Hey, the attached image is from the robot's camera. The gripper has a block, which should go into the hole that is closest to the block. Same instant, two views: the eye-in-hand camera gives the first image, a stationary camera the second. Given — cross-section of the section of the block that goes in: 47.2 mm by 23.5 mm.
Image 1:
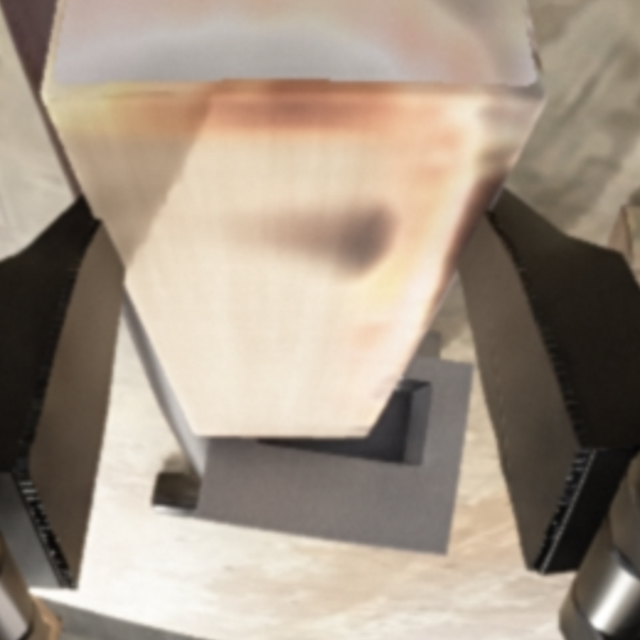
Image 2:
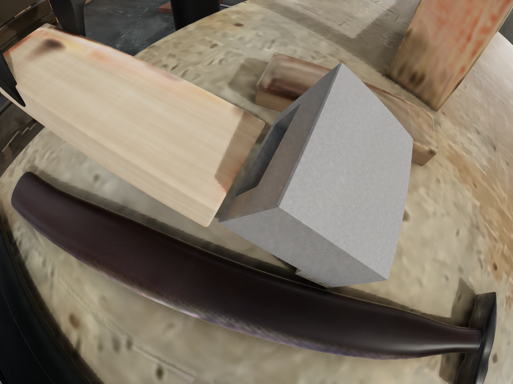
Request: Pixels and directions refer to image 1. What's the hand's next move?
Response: Tilt the block's tail end 10° toward the bottom of the picture, pivoting on its leading end. Twist it 9° clockwise, as seen from its tail end. Move the block 17.8 mm right and 4.8 mm toward the bottom of the picture. Then guide it straight in.

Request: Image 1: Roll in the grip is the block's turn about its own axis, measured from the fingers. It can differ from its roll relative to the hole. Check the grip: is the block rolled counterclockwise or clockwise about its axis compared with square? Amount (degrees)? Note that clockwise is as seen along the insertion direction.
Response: 2° clockwise
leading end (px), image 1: (281, 395)
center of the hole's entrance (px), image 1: (344, 412)
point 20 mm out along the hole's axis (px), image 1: (350, 409)
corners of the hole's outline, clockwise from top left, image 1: (267, 357), (433, 382), (421, 467), (253, 442)
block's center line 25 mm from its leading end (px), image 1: (282, 370)
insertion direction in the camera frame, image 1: [0.07, 0.22, 0.97]
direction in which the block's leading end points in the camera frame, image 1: [0.06, 0.39, 0.92]
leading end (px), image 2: (237, 174)
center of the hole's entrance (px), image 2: (268, 148)
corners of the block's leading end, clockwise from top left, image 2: (267, 122), (217, 210), (206, 229), (250, 150)
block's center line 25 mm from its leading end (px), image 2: (185, 145)
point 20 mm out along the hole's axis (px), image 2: (232, 122)
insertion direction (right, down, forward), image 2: [0.80, 0.54, 0.27]
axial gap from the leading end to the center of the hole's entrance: 6.2 mm
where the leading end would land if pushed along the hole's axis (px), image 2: (249, 182)
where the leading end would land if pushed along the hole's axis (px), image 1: (281, 396)

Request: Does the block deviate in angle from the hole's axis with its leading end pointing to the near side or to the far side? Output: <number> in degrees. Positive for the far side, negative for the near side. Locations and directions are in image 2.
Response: -8

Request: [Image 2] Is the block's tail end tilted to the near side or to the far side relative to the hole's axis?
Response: far side

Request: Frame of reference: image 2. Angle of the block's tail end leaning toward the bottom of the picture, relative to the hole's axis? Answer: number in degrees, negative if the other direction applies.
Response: 5
